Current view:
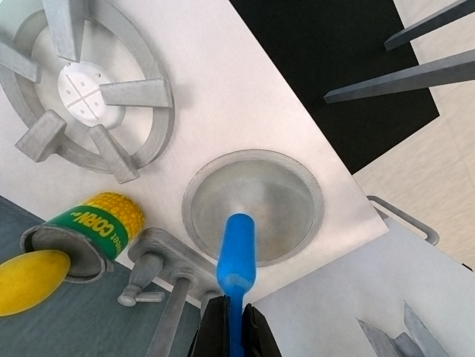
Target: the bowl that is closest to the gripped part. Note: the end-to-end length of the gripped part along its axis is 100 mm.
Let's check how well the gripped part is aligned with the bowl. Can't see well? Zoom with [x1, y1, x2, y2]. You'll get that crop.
[60, 67, 350, 357]
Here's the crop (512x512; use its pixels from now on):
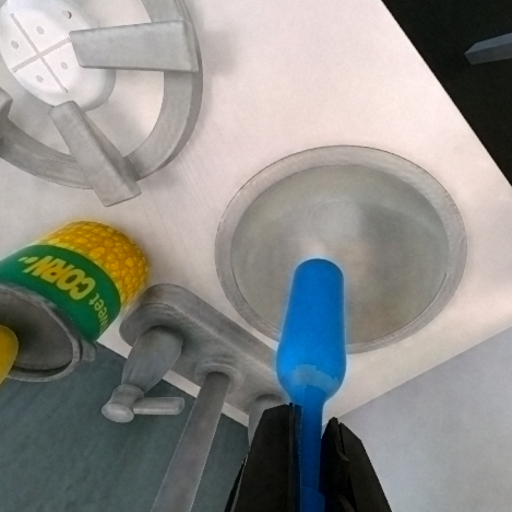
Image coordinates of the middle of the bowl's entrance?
(338, 270)
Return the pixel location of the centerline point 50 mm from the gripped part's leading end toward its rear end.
(311, 354)
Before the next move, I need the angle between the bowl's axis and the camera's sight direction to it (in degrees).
39 deg
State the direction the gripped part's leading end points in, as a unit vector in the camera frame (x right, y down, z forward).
[0.08, -0.44, 0.89]
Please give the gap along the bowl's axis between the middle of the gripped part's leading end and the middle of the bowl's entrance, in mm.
6.7 mm
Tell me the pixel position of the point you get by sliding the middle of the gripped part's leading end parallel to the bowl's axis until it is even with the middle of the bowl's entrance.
(318, 269)
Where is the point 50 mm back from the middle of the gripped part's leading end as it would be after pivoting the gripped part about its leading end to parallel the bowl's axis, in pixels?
(318, 350)
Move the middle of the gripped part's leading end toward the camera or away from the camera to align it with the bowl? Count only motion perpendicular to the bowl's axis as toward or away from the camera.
away
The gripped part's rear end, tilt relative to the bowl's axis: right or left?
left
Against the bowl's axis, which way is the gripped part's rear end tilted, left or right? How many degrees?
left, 4 deg
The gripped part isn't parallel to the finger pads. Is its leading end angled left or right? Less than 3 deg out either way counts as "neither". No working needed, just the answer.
neither
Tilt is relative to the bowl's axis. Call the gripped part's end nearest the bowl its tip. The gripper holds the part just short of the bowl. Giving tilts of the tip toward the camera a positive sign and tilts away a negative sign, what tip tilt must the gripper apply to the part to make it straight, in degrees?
-3°
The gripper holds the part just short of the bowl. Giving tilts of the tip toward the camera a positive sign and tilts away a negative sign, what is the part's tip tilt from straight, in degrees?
+3°
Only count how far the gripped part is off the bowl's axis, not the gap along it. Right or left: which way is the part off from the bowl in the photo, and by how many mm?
Left, 13.2 mm
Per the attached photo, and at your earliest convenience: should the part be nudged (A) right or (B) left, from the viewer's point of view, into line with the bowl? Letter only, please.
A
